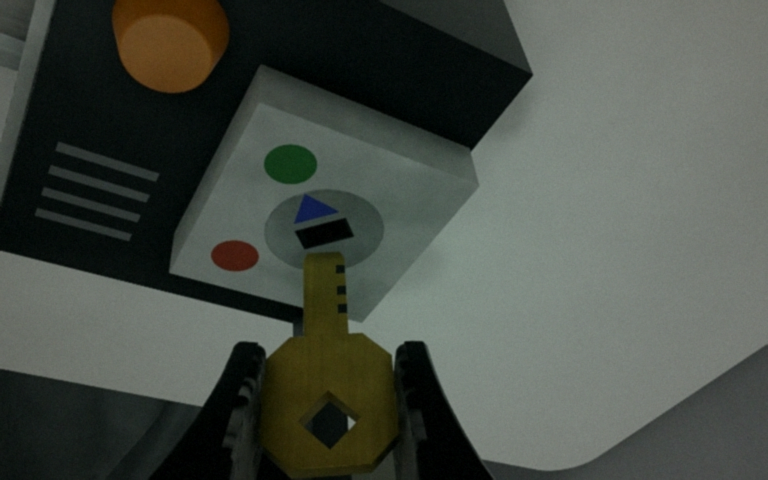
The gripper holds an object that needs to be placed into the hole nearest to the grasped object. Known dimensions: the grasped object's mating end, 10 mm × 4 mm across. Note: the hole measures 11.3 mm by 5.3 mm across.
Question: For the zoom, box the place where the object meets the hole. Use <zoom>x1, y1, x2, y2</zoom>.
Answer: <zoom>220, 190, 470, 440</zoom>
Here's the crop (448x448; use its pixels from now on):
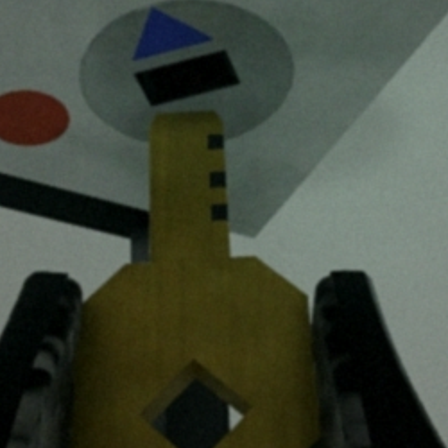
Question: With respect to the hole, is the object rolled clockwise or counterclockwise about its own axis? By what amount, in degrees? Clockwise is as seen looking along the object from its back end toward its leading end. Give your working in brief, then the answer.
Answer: Across its leading end, its midline runs from (152, 116) to (219, 112)
Matched to the hole, that would run from (154, 121) to (217, 107)
So it's rolled about 15° clockwise
Answer: Clockwise, 15 degrees
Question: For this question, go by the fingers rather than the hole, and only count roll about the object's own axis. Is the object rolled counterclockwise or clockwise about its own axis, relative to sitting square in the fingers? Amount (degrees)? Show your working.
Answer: Across its leading end, its midline runs from (152, 116) to (219, 112)
Square in the fingers, that would run from (152, 115) to (219, 114)
So it's rolled about 3° counterclockwise
Answer: Counterclockwise, 3 degrees
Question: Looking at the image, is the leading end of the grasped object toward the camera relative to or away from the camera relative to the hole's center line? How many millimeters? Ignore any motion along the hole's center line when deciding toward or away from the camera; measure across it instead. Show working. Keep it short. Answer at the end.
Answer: Leading end at (185, 114), hole at (187, 78)
Gap along the axis ≈ 7.4 mm
Pushed straight in, it lands at (183, 75)
Its miss has a component of 3.4 px toward the camera
Scale that way ≈ 4.93 px/mm
Offset = 3.4 / 4.93 = 0.7 mm
Answer: Toward, 0.7 mm
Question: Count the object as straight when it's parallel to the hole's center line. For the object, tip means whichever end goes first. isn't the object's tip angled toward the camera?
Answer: yes
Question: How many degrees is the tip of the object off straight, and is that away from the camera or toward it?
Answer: 5°, toward the camera
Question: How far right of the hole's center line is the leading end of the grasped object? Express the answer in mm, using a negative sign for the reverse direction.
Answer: -0.5
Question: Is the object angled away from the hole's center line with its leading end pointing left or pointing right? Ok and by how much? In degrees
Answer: Right, 1 degree
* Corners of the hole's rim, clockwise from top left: (139, 75), (222, 53), (235, 81), (154, 102)
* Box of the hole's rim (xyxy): [139, 53, 235, 102]
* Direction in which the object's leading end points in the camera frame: [-0.08, -0.78, 0.62]
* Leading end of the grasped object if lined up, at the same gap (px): (189, 118)
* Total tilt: 5 degrees
